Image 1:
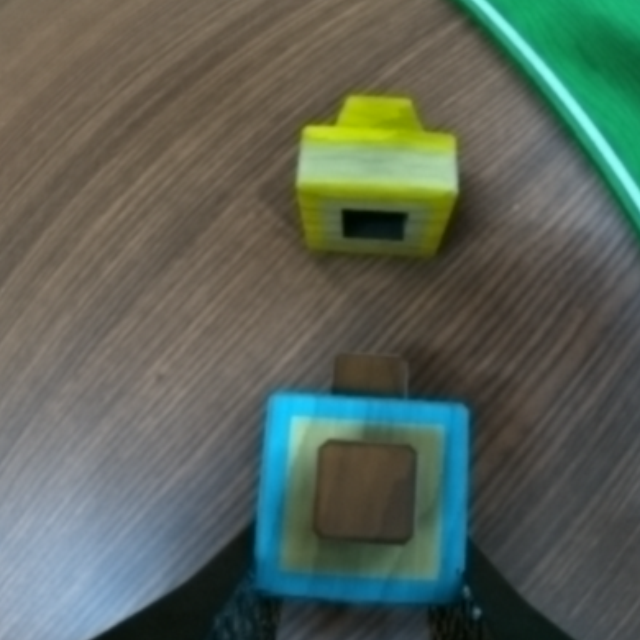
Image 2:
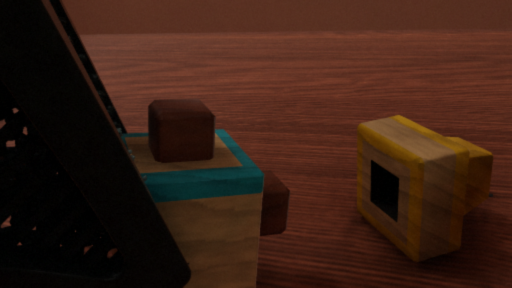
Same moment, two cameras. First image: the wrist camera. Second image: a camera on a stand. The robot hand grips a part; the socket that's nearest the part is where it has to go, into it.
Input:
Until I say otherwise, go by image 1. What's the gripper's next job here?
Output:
Tilt the part's tail end 8.6° to the far side, pivoting on its leading end. Shift the part 5.0 mm to the far side. Then push it straight in.
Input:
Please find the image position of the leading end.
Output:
(369, 363)
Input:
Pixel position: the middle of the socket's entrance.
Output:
(374, 225)
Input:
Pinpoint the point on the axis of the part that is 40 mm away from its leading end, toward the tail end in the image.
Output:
(356, 577)
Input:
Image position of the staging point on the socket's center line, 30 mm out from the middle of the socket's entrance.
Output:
(367, 359)
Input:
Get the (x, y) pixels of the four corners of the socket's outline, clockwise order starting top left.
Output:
(340, 208), (409, 212), (403, 241), (342, 238)
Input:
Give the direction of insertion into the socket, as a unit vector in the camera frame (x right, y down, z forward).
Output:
[0.06, -0.99, 0.13]
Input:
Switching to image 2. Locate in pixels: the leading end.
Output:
(280, 200)
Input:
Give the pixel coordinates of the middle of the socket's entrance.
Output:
(383, 190)
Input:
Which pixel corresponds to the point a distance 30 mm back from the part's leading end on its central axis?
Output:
(167, 212)
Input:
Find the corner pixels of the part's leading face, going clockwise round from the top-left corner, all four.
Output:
(273, 167), (293, 188), (288, 236), (269, 212)
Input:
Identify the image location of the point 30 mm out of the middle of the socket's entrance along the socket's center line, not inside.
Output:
(287, 215)
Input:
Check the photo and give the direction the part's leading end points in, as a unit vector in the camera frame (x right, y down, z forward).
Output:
[0.94, -0.05, 0.33]
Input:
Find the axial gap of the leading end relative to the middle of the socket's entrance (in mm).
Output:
31.9 mm
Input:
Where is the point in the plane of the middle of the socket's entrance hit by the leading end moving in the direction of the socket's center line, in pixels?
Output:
(384, 175)
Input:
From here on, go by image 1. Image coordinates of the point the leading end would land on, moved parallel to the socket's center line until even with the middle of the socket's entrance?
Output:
(376, 215)
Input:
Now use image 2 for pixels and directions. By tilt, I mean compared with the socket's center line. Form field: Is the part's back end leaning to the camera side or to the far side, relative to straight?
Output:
The back end leans 4.1° to the camera side.
